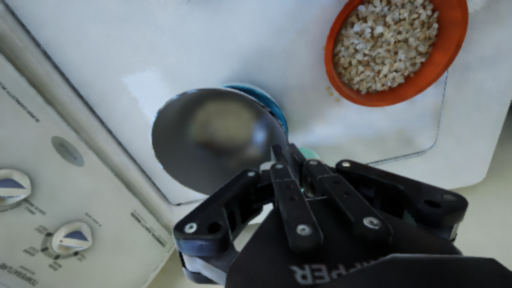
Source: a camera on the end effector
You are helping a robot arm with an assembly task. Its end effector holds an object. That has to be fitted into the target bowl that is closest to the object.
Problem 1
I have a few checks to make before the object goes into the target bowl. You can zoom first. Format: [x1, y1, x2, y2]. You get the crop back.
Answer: [130, 0, 350, 220]
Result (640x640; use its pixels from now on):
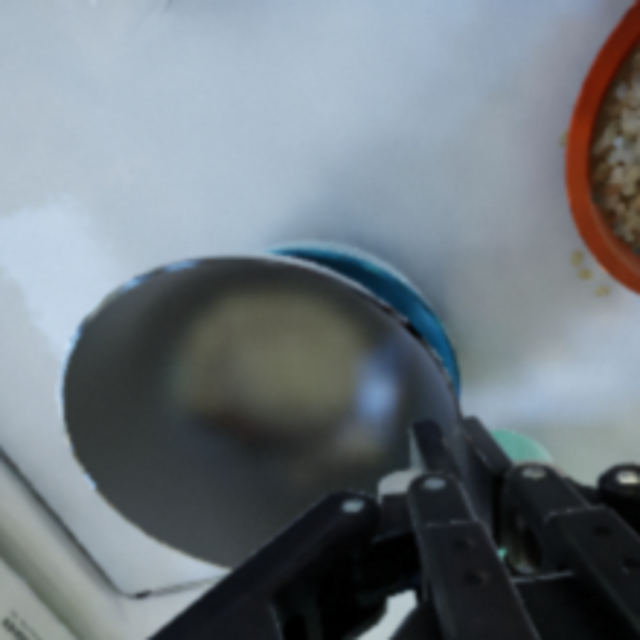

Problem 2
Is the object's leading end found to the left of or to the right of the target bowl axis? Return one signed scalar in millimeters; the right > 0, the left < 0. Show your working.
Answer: Leading end at (282, 368), target bowl at (315, 391)
Gap along the axis ≈ 4.2 mm
Pushed straight in, it lands at (284, 363)
Its miss has a component of 37.4 px to the left
Scale that way ≈ 2.65 px/mm
Offset = 37.4 / 2.65 = 14.1 mm
Answer: -14.1

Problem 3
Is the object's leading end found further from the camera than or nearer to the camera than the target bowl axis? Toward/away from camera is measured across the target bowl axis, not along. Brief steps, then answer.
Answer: Leading end at (282, 368), target bowl at (315, 391)
Gap along the axis ≈ 4.2 mm
Pushed straight in, it lands at (284, 363)
Its miss has a component of 17.9 px nearer to the camera
Scale that way ≈ 2.27 px/mm
Offset = 17.9 / 2.27 = 7.9 mm
Answer: nearer

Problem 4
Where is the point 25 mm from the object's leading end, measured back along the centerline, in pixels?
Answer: (272, 404)

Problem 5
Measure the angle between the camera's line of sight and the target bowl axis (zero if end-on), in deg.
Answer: 31

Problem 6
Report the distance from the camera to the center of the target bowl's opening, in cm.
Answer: 22.7 cm
